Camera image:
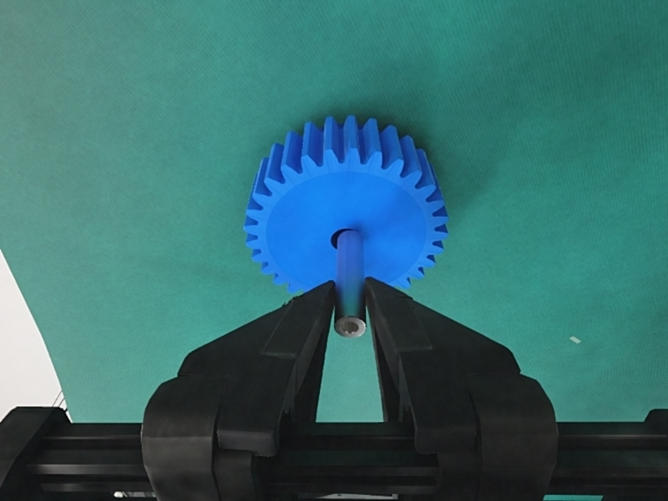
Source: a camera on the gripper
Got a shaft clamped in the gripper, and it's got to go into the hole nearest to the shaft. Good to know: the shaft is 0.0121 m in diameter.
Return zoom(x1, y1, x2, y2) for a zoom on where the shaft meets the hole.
zoom(280, 200, 410, 330)
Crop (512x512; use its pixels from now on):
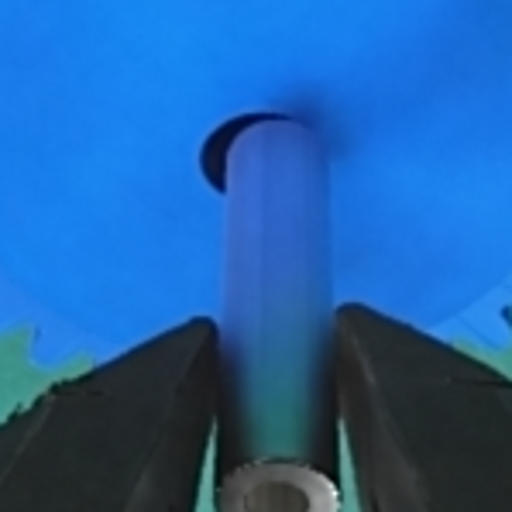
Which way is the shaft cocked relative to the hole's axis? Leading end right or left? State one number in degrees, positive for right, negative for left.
1.7
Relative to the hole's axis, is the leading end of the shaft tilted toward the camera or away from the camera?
Away
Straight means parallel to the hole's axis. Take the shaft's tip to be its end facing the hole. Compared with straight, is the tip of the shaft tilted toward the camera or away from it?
The tip is tilted 4.6° away from the camera.
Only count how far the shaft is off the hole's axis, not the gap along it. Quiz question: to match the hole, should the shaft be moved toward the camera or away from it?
Away from it
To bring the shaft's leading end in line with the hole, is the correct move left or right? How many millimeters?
Left, 2.1 mm
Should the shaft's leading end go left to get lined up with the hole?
Yes
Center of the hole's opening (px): (260, 159)
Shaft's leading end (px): (278, 159)
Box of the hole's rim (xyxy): [204, 116, 317, 201]
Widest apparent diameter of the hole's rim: 114 px
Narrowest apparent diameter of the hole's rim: 86 px
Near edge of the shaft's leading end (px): (276, 117)
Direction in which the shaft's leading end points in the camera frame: [0.03, -0.62, 0.79]
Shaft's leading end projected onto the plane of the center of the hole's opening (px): (277, 137)
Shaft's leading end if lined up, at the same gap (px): (261, 182)
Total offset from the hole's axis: 4.1 mm
